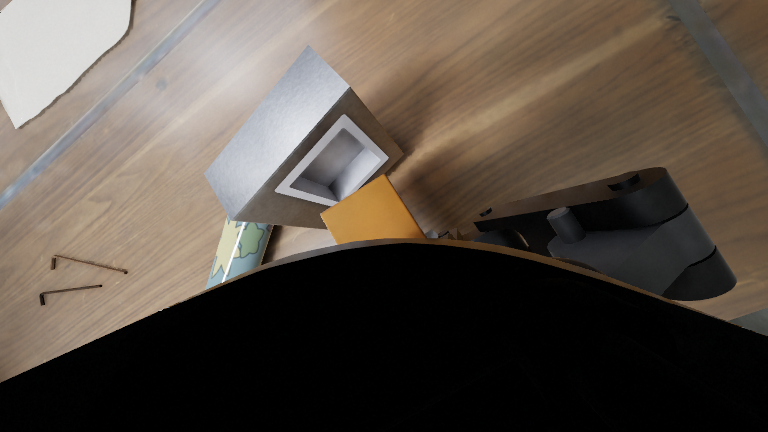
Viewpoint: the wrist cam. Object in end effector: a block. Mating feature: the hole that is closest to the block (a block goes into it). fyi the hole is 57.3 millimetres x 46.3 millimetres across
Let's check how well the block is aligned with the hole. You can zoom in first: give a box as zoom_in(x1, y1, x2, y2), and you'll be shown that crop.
zoom_in(260, 100, 440, 280)
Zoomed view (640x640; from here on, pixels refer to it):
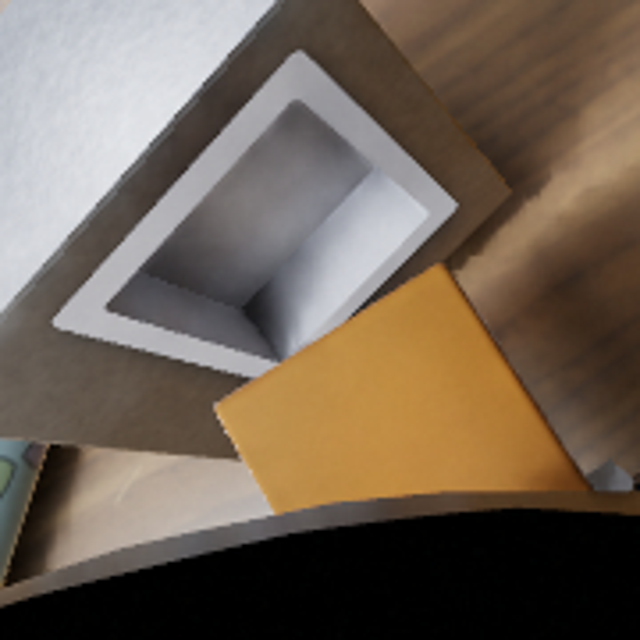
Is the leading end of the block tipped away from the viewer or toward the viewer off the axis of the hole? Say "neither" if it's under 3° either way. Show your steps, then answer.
If it were straight, the block would be seen about 66° from end-on
It's seen about 75° from end-on
Its rear end leans 75 - 66 = 9° away from the viewer, so its leading end points toward the viewer
So: Toward
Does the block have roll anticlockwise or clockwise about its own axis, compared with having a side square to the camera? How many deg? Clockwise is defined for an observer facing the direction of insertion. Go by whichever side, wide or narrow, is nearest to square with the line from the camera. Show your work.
Across its leading end, its midline runs from (270, 416) to (467, 294)
Square to the camera, that would run from (265, 414) to (468, 298)
So it's rolled about 9° anticlockwise
So: Anticlockwise, 9°
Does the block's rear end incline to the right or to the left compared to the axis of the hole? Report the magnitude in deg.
Left, 9°
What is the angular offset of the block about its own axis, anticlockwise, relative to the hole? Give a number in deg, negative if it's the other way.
-8
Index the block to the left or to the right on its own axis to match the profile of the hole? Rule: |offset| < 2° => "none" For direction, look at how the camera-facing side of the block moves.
Left
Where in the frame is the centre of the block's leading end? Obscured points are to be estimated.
(367, 356)
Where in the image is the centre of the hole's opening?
(288, 255)
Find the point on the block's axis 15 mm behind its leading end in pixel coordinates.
(409, 428)
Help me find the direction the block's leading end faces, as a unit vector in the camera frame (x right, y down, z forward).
[-0.50, -0.85, 0.16]
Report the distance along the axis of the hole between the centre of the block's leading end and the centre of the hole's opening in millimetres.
25.7 mm
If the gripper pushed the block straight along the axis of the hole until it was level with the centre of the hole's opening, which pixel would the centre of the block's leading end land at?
(287, 259)
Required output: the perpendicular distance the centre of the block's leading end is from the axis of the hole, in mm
1.0 mm
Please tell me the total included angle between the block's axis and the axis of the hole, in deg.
13°
